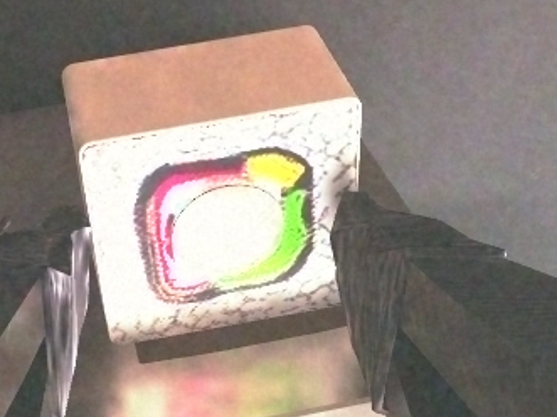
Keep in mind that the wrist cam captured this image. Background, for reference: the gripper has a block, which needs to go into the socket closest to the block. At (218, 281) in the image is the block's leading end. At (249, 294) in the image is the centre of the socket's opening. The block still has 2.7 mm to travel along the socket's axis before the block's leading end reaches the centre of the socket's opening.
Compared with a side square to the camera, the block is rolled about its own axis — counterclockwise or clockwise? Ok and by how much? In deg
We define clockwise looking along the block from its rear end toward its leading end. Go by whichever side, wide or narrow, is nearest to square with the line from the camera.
10.5° counterclockwise

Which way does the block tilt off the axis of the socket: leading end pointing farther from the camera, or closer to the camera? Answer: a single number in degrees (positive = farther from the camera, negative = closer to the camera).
3.6

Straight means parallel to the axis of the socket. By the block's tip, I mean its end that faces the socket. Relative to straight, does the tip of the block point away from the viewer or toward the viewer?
away

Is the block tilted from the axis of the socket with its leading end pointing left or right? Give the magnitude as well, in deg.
0.8° left

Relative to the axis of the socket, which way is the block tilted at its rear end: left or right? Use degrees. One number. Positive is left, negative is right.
-0.8

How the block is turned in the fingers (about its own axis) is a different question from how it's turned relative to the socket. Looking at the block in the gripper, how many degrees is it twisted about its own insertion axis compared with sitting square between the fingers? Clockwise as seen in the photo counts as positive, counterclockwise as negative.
-9.5°

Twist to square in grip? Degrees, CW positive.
+9.5°

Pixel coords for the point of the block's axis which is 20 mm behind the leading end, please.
(212, 177)

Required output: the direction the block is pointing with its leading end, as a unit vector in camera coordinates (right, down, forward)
[0.08, 0.76, 0.65]

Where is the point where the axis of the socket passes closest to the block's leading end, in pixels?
(249, 280)

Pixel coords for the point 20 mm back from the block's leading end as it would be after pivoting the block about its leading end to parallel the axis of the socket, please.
(210, 173)

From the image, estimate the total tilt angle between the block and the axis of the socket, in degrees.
3.7
